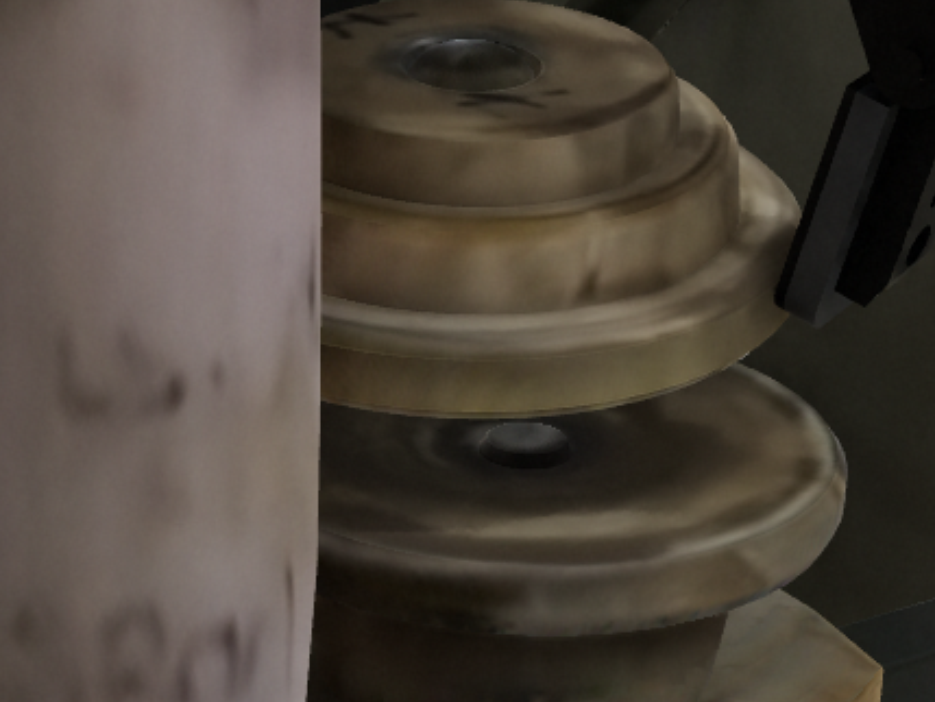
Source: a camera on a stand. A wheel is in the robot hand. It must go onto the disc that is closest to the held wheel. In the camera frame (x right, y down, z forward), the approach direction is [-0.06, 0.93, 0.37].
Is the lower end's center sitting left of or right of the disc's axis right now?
left

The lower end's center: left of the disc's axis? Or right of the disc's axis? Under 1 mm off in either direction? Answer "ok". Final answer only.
left

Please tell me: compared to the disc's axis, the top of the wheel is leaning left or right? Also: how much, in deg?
left, 1°

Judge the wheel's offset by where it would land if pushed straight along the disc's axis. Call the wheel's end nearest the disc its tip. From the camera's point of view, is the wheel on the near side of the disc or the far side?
The far side.

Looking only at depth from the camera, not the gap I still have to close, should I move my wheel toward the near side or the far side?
Toward the near side.

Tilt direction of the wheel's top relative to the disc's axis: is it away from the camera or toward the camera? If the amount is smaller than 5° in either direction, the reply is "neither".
toward

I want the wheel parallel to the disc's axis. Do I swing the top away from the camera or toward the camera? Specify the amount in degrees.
away, 6°
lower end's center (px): (472, 268)
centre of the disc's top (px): (527, 430)
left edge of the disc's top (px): (206, 415)
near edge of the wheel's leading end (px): (462, 424)
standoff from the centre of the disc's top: 22 mm
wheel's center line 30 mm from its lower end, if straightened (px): (480, 69)
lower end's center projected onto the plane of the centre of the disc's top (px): (466, 410)
